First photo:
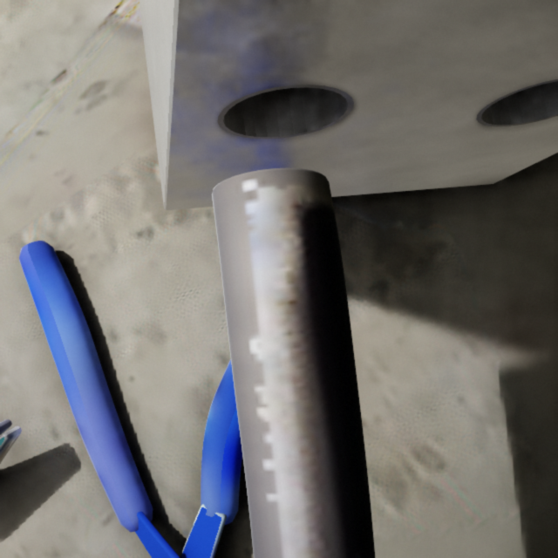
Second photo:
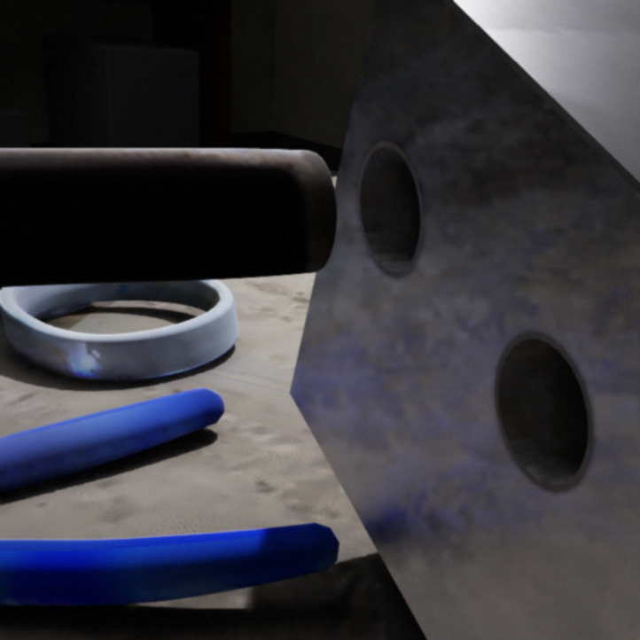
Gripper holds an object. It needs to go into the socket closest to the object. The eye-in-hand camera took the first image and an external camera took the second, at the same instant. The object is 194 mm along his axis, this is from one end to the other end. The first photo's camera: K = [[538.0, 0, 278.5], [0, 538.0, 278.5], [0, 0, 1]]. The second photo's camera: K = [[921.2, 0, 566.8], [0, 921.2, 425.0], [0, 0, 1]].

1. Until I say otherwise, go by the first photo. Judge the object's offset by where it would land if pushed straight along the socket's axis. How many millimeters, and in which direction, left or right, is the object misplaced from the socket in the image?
4 mm, left
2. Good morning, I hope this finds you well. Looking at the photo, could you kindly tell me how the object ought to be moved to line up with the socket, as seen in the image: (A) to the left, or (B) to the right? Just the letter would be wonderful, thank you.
B
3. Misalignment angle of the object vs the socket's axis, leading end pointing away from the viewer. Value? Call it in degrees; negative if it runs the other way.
-1
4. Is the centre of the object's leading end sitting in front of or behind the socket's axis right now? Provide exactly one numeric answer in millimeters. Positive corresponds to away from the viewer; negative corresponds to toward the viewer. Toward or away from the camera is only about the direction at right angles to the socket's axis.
2
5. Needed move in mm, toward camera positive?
2 mm
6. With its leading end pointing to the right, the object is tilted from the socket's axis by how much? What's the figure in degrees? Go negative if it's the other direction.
1
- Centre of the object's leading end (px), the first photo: (269, 183)
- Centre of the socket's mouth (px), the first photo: (285, 115)
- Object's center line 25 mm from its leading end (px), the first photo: (290, 343)
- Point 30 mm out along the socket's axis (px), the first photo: (313, 306)
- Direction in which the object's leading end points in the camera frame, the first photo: [-0.13, -0.99, 0.08]
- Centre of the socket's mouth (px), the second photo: (388, 210)
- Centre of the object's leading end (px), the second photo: (315, 212)
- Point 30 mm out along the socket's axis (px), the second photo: (188, 211)
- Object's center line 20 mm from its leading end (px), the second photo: (178, 214)
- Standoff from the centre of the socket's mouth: 10 mm
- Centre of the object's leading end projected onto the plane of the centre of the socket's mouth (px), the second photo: (375, 212)
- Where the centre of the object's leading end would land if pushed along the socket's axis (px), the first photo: (261, 122)
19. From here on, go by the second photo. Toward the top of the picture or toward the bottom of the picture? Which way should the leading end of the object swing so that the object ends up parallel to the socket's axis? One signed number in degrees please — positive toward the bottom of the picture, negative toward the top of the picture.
1
